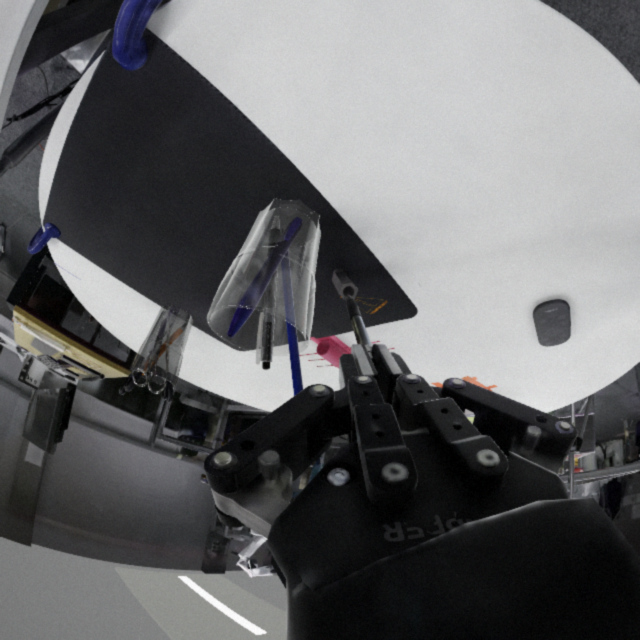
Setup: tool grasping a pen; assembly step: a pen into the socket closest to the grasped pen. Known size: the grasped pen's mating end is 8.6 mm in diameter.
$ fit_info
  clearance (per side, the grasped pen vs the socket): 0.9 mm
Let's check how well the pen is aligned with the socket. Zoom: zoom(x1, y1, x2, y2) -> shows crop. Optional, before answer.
zoom(310, 260, 410, 360)
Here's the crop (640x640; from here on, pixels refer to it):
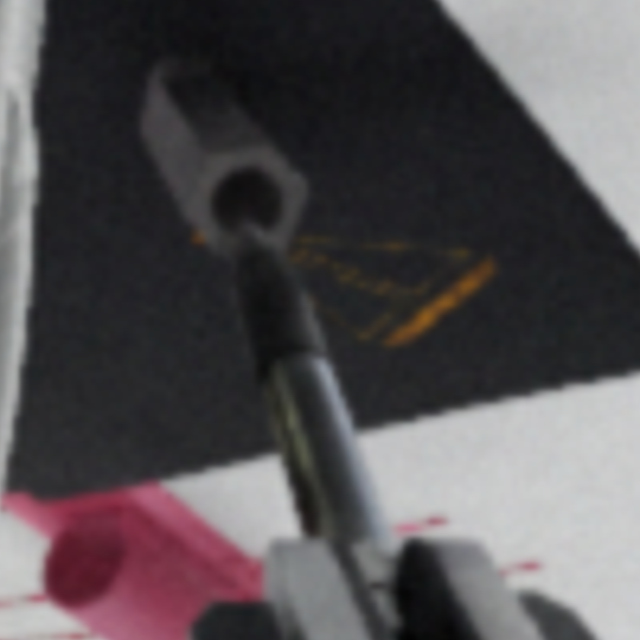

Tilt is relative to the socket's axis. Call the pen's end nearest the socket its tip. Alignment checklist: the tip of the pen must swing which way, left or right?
left

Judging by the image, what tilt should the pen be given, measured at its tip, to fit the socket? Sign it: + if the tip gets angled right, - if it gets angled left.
-4°

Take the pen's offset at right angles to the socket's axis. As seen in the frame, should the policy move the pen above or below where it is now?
Above

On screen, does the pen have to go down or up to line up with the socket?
Up
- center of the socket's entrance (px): [247, 203]
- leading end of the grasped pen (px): [244, 226]
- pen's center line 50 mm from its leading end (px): [281, 335]
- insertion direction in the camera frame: [-0.07, -0.32, 0.94]
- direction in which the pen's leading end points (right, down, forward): [0.00, -0.33, 0.95]
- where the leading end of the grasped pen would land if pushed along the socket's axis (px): [238, 217]
